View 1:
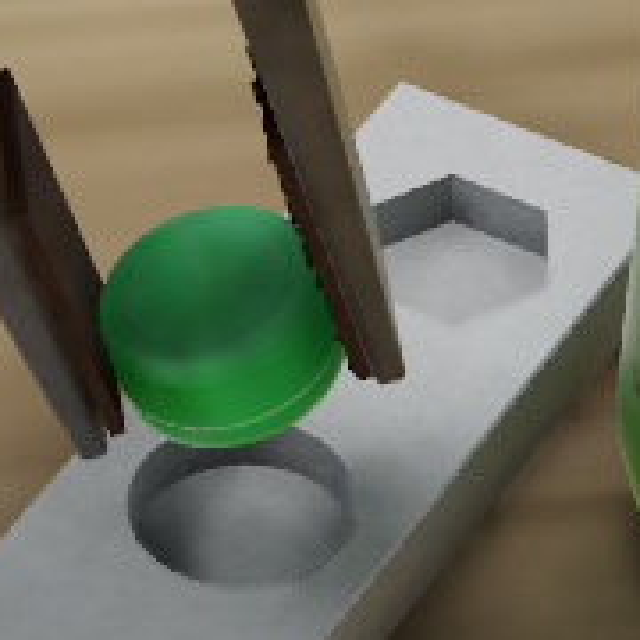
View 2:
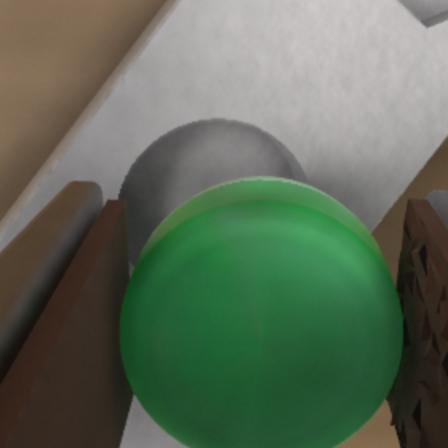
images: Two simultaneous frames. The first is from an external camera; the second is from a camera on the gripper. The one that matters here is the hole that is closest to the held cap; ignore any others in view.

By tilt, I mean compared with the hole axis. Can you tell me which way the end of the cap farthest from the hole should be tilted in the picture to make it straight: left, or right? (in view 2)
Right
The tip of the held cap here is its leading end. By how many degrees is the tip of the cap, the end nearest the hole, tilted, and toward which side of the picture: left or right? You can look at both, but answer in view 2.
14° to the right
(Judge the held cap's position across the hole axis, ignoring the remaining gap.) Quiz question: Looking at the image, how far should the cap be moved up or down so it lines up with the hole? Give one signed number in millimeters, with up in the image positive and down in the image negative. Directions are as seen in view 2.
+2.6 mm
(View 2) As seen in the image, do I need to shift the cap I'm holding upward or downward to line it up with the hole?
upward
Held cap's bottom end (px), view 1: (236, 361)
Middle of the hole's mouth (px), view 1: (241, 500)
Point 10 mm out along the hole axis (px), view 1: (239, 449)
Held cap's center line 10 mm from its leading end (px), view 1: (216, 310)
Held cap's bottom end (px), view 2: (261, 296)
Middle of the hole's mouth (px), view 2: (217, 220)
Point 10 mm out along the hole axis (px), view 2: (230, 236)
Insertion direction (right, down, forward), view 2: [-0.25, -0.27, 0.93]
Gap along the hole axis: 0.0290 m
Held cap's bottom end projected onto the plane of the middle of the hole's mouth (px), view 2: (217, 236)
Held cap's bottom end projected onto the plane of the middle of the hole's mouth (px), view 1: (243, 515)
